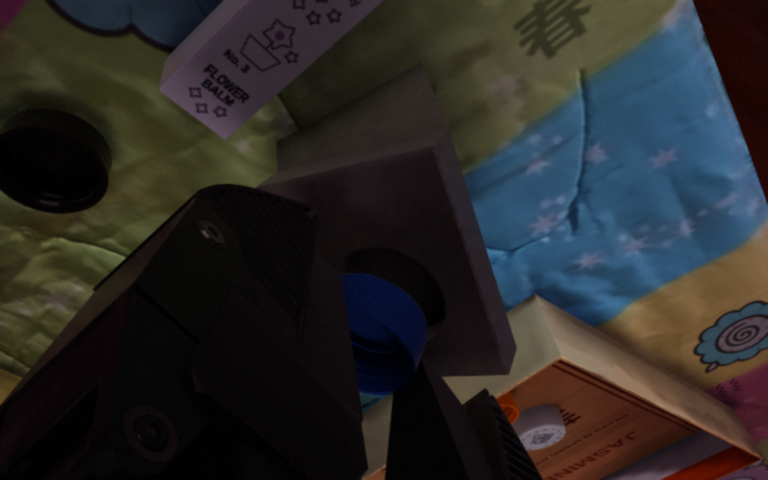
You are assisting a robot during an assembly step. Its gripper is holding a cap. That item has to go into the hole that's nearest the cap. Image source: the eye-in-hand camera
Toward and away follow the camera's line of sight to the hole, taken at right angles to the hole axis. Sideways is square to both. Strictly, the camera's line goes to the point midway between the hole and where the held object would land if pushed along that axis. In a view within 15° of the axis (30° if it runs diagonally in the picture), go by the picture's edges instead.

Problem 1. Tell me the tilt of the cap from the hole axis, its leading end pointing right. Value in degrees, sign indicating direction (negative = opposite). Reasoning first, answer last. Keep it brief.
Leading end at (373, 314)
10 mm back along its center line: (360, 341)
If it were straight, that would be at (358, 336)
The difference has a component of 3.7 px right
At about 3.94 px/mm, that's 3.7 / 3.94 = 0.9 mm
Its back end leans asin(0.9 / 10) = 5° that way, so its leading end points left
So: -5
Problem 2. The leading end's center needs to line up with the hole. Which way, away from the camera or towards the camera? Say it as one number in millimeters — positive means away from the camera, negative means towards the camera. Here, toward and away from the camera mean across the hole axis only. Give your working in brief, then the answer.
Leading end at (373, 314), hole at (387, 299)
Gap along the axis ≈ 10.3 mm
Pushed straight in, it lands at (387, 293)
Its miss has a component of 5.0 px towards the camera
Scale that way ≈ 2.68 px/mm
Offset = 5.0 / 2.68 = 1.9 mm
So: 1.9
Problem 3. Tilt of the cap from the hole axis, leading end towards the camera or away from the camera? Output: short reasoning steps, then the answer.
If it were straight, the cap would be seen about 43° from end-on
It's seen about 52° from end-on
Its back end leans 52 - 43 = 9° away from the camera, so its leading end points towards the camera
So: Towards
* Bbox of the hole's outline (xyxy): [334, 247, 445, 347]
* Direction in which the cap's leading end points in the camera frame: [0.34, -0.61, 0.71]
